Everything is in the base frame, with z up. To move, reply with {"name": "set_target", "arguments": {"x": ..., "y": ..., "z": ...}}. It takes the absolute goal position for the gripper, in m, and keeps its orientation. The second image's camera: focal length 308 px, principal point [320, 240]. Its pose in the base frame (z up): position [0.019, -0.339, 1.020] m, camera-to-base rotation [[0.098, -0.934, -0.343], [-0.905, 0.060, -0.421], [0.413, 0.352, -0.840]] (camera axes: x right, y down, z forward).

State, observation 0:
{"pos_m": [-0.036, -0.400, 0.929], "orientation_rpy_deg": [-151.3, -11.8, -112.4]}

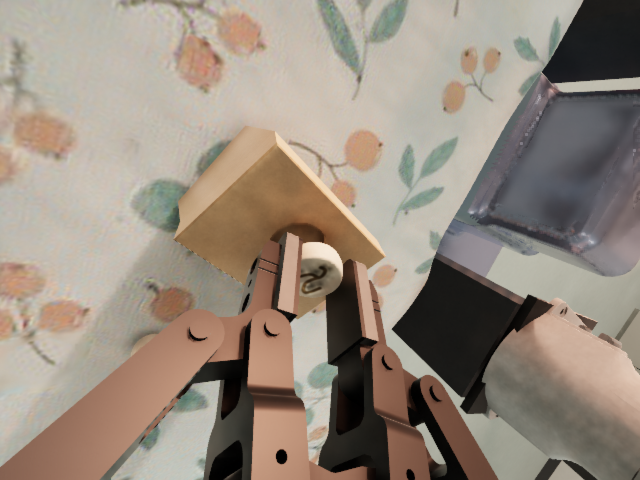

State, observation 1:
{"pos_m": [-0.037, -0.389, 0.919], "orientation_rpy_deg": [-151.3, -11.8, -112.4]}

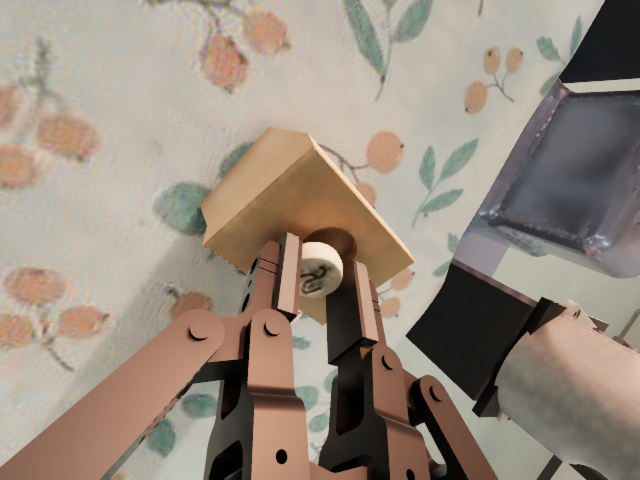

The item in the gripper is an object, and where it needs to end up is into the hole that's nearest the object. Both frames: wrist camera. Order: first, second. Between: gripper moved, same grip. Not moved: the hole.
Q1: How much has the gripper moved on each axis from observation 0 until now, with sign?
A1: [-0.001, 0.011, -0.010]

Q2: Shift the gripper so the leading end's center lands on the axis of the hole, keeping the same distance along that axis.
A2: {"name": "set_target", "arguments": {"x": -0.036, "y": -0.396, "z": 0.921}}
